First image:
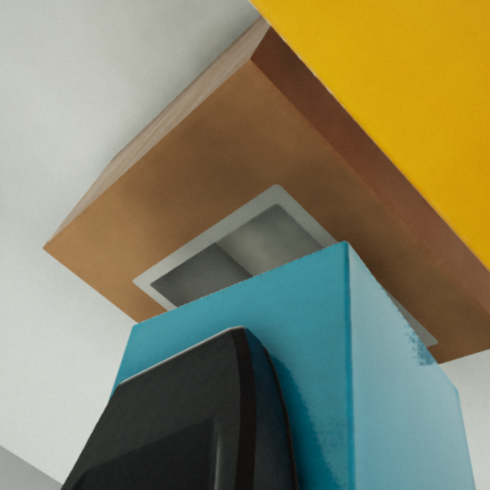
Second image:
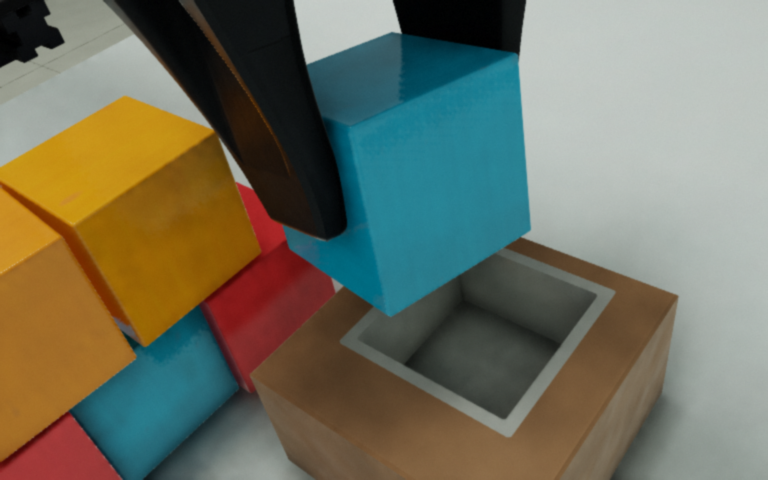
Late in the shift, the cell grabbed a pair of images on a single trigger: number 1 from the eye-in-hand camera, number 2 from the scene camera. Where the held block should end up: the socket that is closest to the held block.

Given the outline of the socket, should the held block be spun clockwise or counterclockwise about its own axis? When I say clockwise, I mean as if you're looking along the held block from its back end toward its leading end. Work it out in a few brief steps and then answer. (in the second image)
Across its leading end, its midline runs from (334, 281) to (470, 205)
Matched to the socket, that would run from (346, 287) to (457, 200)
So it's rolled about 12° clockwise
Answer: Counterclockwise
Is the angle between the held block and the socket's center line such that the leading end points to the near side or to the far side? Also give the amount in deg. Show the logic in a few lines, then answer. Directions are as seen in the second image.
Leading end at (406, 241)
30 mm back along its center line: (382, 115)
If it were straight, that would be at (385, 127)
The difference has a component of 13.6 px to the far side
At about 2.65 px/mm, that's 13.6 / 2.65 = 5.1 mm
Its back end leans asin(5.1 / 30) = 10° that way, so its leading end points to the near side
Answer: 10 degrees to the near side
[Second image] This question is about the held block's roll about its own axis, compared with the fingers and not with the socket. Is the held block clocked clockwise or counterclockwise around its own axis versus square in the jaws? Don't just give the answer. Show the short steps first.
Across its leading end, its midline runs from (334, 281) to (470, 205)
Square in the fingers, that would run from (336, 282) to (467, 204)
So it's rolled about 2° clockwise
Answer: Clockwise
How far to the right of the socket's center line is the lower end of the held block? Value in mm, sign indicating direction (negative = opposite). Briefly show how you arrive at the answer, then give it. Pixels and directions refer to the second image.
Leading end at (406, 241), socket at (476, 316)
Gap along the axis ≈ 19.7 mm
Pushed straight in, it lands at (417, 301)
Its miss has a component of 56.3 px left
Scale that way ≈ 4.22 px/mm
Offset = 56.3 / 4.22 = 13.3 mm
Answer: -13.3
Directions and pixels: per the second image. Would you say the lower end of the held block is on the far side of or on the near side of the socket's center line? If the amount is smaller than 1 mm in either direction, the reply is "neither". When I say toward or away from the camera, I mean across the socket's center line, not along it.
Far side
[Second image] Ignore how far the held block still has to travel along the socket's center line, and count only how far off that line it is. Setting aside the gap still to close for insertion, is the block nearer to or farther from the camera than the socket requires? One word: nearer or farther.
farther
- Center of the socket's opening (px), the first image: (275, 310)
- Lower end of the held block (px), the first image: (296, 357)
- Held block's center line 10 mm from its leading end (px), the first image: (294, 410)
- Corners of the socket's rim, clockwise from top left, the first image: (148, 284), (277, 202), (417, 338), (275, 387)
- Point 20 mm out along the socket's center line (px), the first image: (249, 390)
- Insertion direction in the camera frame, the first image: [0.28, -0.66, 0.70]
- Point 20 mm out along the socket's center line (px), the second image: (469, 254)
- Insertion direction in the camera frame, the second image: [0.16, 0.74, 0.65]
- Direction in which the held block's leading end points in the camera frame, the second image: [0.17, 0.84, 0.51]
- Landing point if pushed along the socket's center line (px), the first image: (319, 274)
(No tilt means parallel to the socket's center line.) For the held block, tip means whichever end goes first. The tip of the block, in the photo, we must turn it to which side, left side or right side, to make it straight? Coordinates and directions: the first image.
right
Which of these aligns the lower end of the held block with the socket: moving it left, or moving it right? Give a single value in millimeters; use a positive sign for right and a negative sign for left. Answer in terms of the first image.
-6.2
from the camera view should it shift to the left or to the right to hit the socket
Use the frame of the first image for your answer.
to the left
